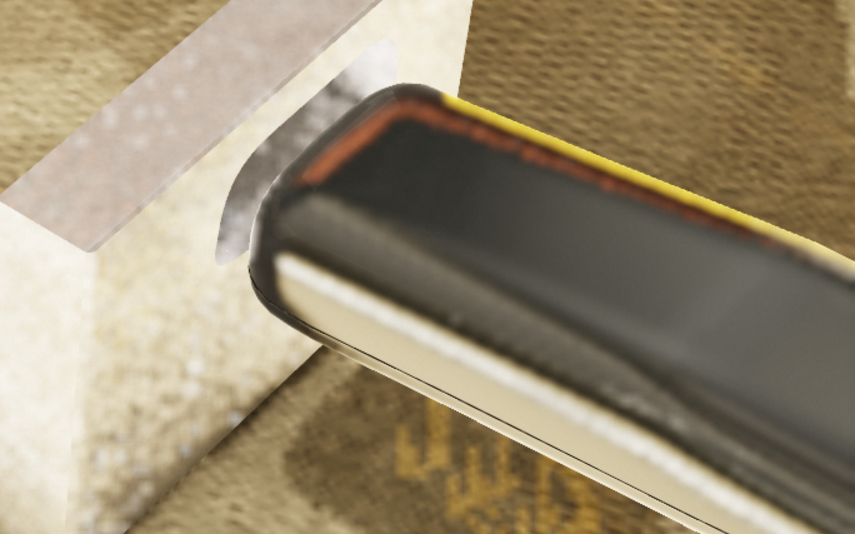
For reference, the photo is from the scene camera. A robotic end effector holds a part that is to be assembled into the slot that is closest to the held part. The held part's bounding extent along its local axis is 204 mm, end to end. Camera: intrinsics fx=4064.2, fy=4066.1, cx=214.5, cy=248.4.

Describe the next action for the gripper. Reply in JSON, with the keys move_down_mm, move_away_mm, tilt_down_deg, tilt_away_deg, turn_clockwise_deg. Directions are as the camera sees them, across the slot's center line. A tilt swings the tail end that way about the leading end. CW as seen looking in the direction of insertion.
{"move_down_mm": -3.3, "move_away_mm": 7.0, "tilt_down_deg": 5, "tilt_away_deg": 5, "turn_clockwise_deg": 0}
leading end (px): (313, 177)
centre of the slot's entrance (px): (309, 149)
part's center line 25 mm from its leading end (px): (461, 245)
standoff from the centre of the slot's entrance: 5 mm
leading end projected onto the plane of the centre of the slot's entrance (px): (282, 160)
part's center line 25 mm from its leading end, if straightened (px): (459, 260)
